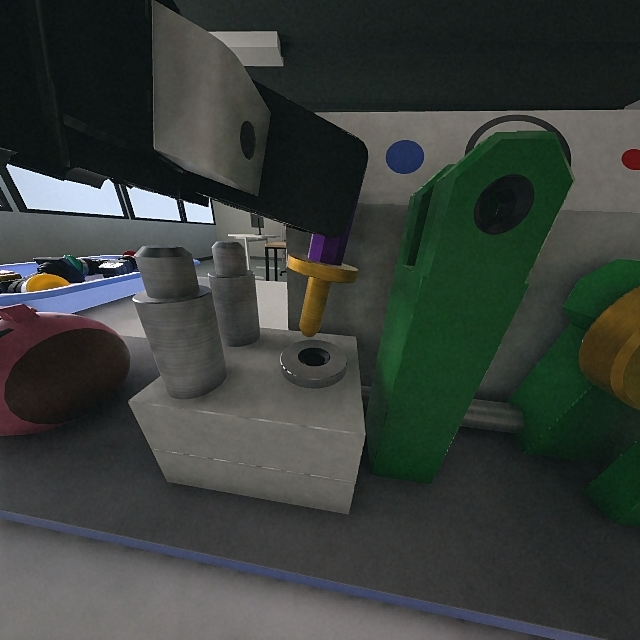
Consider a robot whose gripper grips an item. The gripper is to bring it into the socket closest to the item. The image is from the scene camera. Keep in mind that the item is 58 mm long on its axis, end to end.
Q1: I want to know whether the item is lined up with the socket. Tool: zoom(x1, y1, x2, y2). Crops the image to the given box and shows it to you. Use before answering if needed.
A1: zoom(230, 220, 400, 390)
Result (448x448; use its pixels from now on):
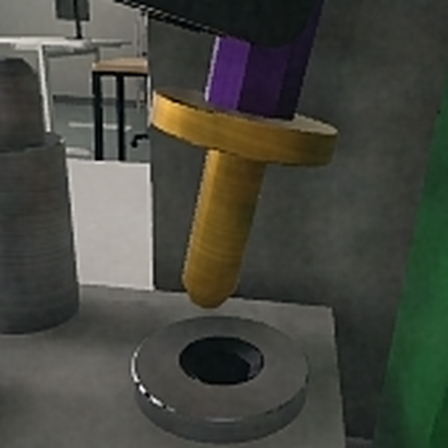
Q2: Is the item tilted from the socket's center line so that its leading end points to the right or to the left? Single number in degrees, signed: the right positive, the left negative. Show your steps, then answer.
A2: Leading end at [205, 301]
30 mm back along its center line: [251, 92]
If it were straight, that would be at [210, 87]
The difference has a component of 42.1 px to the right
At about 8.01 px/mm, that's 42.1 / 8.01 = 5.3 mm
Its rear end leans asin(5.3 / 30) = 10° that way, so its leading end points to the left
So: -10
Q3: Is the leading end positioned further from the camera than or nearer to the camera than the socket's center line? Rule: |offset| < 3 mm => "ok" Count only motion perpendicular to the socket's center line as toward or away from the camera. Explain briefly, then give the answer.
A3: Leading end at [205, 301], socket at [221, 359]
Gap along the axis ≈ 7.7 mm
Pushed straight in, it lands at [204, 344]
Its miss has a component of 13.9 px further from the camera
Scale that way ≈ 3.77 px/mm
Offset = 13.9 / 3.77 = 3.7 mm
So: further
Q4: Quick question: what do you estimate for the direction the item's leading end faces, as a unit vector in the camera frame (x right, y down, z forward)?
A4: [-0.22, 0.90, 0.37]
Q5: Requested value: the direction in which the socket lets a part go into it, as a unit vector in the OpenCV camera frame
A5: [-0.04, 0.91, 0.41]
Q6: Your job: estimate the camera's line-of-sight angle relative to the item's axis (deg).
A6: 63
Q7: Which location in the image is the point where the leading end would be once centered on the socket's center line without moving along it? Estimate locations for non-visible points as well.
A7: [223, 314]
